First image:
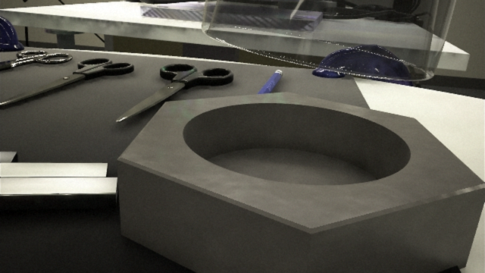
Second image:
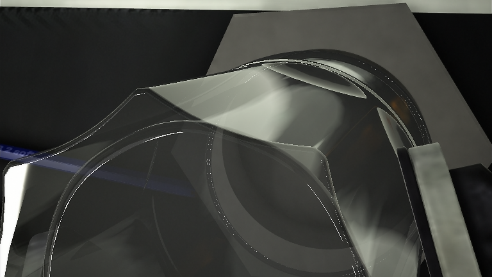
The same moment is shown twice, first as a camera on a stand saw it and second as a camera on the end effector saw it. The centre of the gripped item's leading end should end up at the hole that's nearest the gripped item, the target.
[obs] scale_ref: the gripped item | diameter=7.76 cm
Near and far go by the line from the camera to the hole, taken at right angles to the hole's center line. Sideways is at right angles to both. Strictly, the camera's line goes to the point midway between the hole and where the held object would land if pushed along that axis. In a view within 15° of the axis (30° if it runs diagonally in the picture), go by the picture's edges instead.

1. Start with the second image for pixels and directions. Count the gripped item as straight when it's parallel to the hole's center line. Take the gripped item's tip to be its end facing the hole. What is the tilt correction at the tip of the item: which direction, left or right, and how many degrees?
Left, 3.9°

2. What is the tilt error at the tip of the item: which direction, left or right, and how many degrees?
Right, 3.9°

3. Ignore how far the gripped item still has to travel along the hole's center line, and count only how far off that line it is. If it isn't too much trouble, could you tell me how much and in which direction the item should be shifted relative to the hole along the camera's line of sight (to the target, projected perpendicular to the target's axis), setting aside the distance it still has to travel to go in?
4.0 mm away from the camera

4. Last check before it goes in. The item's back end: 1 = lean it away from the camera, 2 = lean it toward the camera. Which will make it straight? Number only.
1
